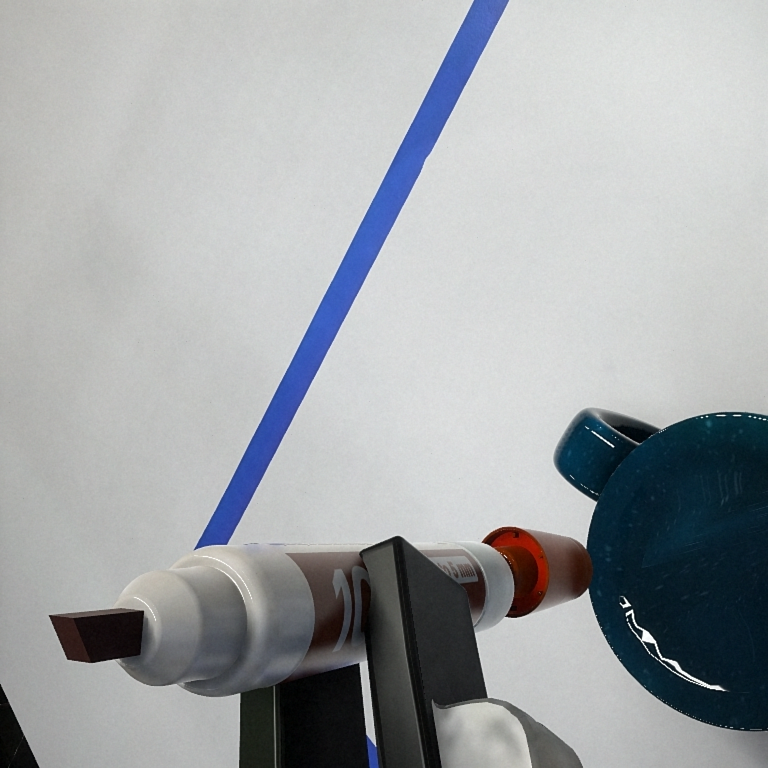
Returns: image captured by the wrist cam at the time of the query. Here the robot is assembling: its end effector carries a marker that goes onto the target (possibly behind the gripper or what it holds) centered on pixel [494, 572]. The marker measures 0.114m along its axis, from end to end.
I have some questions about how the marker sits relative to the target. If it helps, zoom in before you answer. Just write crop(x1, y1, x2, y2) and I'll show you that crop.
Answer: crop(400, 490, 560, 650)
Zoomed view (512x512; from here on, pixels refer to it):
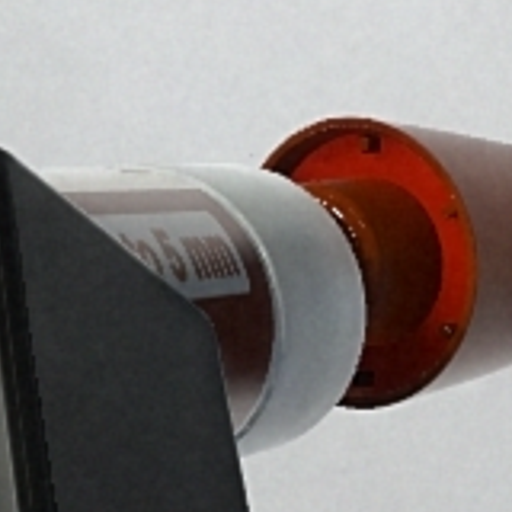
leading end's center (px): (230, 307)
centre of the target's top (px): (302, 264)
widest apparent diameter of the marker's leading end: 292 px
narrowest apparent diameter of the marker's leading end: 266 px
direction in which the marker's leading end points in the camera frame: [0.42, 0.15, 0.89]
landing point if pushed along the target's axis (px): (267, 304)

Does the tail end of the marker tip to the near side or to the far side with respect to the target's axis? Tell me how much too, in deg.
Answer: near side, 17 deg

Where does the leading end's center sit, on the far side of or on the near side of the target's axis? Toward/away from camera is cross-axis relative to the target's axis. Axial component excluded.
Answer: far side

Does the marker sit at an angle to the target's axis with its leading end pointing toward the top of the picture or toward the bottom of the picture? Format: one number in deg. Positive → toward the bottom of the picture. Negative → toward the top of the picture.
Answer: -1

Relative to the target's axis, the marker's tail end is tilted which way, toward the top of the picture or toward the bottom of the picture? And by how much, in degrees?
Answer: down, 1 deg
